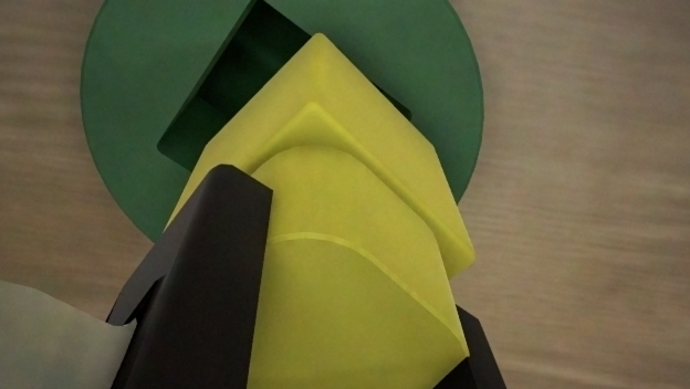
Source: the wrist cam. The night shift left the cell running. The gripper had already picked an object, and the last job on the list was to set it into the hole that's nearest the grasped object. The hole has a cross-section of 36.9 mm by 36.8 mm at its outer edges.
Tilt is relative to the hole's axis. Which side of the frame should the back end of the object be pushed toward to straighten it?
Left
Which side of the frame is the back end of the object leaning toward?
Right
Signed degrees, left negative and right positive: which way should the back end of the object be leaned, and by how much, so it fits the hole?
-2°
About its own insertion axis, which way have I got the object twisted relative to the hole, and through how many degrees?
Clockwise, through 9 degrees.
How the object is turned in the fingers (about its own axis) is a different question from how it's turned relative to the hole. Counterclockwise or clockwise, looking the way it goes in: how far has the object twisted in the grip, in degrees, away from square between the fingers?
clockwise, 9 degrees
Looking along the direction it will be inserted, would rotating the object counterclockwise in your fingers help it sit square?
Yes
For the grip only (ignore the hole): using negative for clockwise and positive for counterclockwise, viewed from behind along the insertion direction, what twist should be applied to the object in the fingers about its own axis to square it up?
9°
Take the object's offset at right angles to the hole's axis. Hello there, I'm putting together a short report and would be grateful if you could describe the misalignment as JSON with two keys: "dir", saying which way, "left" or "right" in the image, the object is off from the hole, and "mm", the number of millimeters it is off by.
{"dir": "right", "mm": 7.7}
